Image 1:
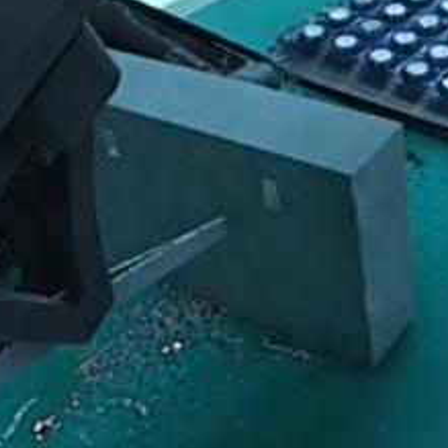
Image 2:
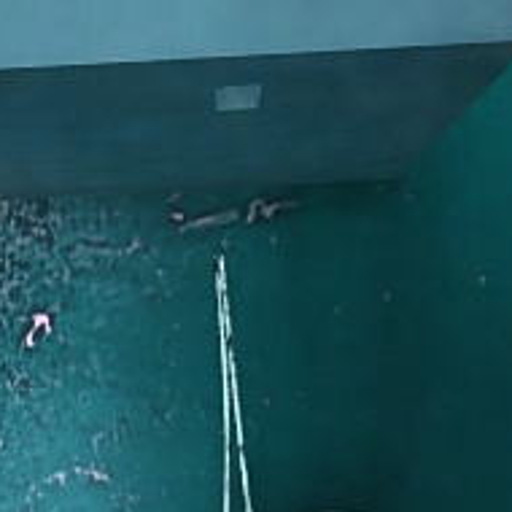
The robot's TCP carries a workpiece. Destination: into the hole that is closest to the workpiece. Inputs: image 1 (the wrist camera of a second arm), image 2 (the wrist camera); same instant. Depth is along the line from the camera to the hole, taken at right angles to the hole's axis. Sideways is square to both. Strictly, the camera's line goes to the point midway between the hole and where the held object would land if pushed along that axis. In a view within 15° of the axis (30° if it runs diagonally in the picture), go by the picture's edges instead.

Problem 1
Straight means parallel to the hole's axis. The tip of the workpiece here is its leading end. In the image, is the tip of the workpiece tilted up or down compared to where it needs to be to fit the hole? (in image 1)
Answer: down
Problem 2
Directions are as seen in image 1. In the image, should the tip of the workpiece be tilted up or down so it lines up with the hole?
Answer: up
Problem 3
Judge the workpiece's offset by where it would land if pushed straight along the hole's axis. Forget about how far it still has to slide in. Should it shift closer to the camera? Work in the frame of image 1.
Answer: Yes
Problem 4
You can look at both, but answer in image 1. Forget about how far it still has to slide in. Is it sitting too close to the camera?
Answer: No
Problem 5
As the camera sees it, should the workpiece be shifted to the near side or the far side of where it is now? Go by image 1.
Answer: the near side
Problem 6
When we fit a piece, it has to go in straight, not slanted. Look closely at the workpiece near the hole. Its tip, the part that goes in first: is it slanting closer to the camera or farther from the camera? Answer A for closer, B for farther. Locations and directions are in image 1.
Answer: B
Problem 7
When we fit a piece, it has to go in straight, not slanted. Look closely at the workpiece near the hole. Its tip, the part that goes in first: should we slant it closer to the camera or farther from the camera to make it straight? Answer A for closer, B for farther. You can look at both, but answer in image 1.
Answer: A
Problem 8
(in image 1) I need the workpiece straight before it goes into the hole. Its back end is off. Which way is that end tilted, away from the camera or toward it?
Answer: Toward the camera.
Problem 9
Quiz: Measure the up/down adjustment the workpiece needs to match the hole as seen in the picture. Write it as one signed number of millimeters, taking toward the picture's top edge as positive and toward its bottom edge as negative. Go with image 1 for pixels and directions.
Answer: -2.8 mm
